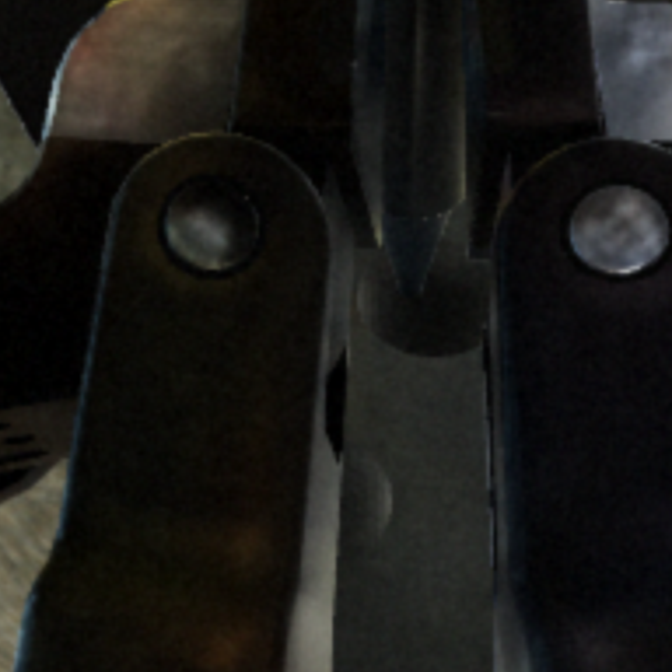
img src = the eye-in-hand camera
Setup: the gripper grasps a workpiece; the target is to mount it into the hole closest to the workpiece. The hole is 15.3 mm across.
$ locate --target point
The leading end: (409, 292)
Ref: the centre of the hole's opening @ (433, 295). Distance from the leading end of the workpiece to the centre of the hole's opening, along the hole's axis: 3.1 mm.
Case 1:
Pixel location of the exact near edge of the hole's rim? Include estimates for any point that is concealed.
(433, 357)

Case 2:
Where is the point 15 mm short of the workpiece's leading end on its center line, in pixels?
(412, 182)

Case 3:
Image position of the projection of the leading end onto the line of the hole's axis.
(434, 278)

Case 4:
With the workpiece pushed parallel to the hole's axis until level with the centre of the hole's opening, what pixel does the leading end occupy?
(409, 309)

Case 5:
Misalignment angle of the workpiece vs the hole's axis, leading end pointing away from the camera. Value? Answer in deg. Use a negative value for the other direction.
-10

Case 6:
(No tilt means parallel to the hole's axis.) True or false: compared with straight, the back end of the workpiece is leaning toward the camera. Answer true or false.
false

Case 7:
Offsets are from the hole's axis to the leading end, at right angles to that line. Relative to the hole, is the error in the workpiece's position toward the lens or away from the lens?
Toward the lens

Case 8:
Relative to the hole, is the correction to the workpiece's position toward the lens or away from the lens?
Away from the lens
